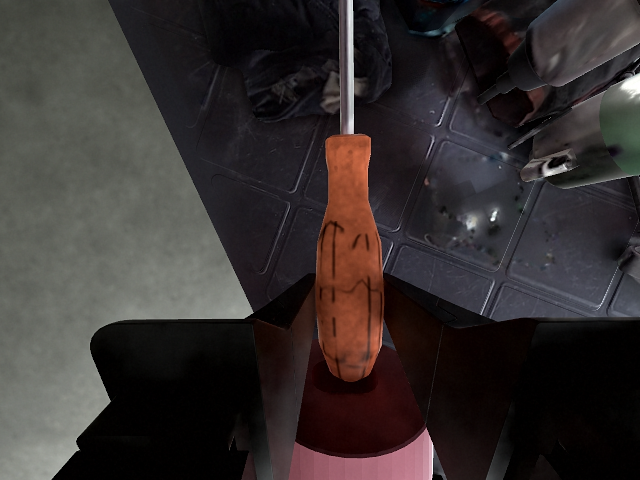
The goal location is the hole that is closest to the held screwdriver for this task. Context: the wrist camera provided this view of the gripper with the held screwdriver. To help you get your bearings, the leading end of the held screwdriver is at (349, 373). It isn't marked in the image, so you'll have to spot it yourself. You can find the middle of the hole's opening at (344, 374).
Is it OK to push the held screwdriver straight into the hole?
Not yet. Swing the held screwdriver's back end 4 degrees away from the viewer, pivoting on its leading end. Shift the held screwdriver 2.8 mm to the left. Then slide it straight in.
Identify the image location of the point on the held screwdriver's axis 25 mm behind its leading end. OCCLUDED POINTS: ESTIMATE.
(349, 325)
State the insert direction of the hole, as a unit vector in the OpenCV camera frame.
[0.01, 1.00, 0.05]
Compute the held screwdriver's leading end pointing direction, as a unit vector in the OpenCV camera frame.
[0.02, 0.99, 0.11]
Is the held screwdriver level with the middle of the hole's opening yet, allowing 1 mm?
Yes
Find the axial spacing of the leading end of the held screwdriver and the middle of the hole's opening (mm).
1.0 mm
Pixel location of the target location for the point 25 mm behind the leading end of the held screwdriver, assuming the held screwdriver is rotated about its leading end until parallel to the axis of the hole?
(349, 323)
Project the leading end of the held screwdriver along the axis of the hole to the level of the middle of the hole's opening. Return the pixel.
(349, 375)
